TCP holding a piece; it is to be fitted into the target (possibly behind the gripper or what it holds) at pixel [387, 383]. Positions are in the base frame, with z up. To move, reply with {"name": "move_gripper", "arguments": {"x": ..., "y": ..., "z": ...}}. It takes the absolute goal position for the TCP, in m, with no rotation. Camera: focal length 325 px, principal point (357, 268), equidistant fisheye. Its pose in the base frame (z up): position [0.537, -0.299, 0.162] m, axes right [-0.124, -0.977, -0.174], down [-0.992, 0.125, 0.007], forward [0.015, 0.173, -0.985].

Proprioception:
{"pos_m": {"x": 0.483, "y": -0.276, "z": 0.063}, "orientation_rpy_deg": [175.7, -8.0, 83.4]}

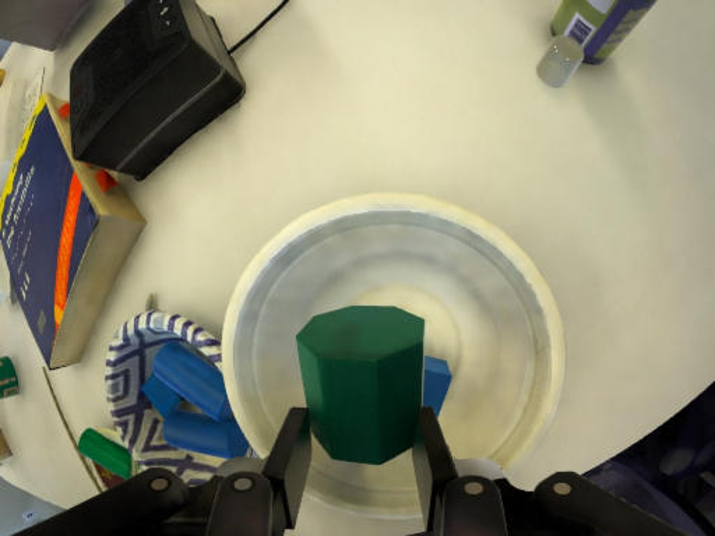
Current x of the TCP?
0.483 m

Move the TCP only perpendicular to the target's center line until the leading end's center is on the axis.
{"name": "move_gripper", "arguments": {"x": 0.468, "y": -0.279, "z": 0.063}}

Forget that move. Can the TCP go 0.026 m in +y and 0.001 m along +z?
{"name": "move_gripper", "arguments": {"x": 0.483, "y": -0.250, "z": 0.064}}
